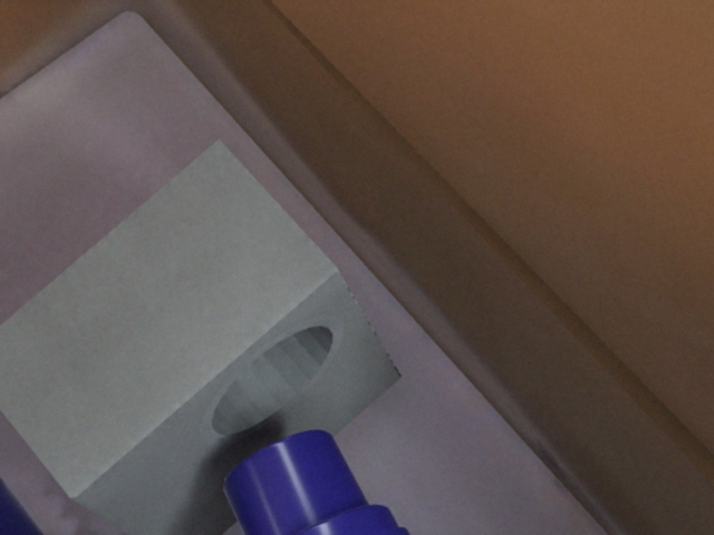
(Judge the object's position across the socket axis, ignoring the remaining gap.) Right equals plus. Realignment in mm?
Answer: 10 mm
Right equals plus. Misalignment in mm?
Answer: -10 mm
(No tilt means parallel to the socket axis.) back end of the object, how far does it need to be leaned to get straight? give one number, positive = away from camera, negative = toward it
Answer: -3°
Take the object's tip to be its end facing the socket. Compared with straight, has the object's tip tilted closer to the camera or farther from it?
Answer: Closer to the camera.
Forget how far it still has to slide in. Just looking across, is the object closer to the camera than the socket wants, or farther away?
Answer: farther away
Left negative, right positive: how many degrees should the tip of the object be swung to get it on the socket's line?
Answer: -14°
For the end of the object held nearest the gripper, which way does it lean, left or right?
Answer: left
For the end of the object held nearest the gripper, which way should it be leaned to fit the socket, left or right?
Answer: right
